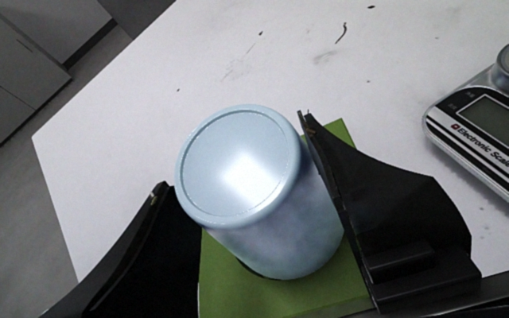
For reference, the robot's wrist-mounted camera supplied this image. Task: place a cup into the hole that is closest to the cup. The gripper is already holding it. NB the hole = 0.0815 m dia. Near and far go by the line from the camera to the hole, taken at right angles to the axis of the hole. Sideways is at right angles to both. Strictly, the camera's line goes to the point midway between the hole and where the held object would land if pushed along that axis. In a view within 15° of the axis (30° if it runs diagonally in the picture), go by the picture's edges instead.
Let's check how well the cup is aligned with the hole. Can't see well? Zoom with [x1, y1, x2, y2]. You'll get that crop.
[160, 28, 450, 318]
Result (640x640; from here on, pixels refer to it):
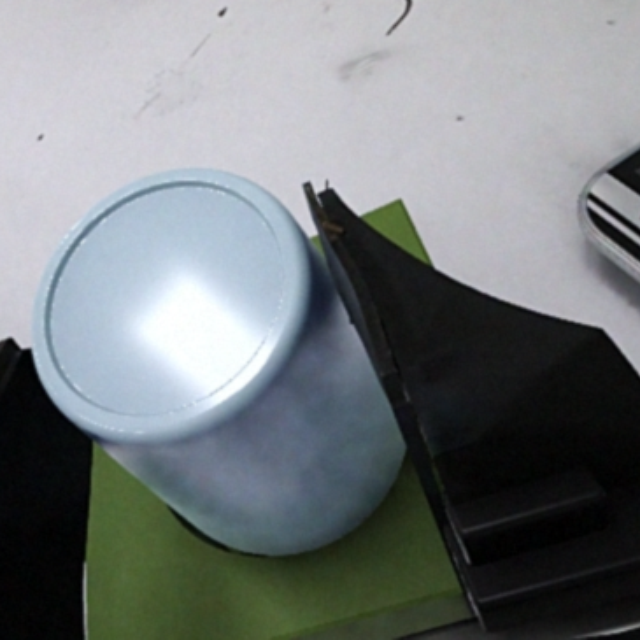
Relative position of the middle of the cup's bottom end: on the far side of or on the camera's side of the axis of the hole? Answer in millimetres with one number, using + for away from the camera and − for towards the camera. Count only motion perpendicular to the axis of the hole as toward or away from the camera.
-5.7
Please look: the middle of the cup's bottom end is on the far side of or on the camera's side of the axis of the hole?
camera's side
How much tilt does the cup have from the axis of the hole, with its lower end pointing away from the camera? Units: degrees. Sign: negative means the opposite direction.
10.8
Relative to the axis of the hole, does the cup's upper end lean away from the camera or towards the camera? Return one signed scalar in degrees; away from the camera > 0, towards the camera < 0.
-10.8
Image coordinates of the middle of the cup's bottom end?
(272, 412)
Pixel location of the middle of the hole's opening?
(267, 413)
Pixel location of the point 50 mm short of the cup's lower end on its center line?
(214, 349)
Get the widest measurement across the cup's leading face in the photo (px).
266 px
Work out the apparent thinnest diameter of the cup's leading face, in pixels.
253 px
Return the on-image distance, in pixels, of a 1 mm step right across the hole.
3.4
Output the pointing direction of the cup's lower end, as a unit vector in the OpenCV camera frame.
[0.34, 0.43, 0.84]
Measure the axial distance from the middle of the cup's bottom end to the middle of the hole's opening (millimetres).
7.3 mm
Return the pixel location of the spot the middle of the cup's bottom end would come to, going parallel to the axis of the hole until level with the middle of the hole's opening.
(282, 422)
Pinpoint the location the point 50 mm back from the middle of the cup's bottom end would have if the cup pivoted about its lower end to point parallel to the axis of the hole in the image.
(190, 325)
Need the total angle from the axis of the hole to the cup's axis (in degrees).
10.8°
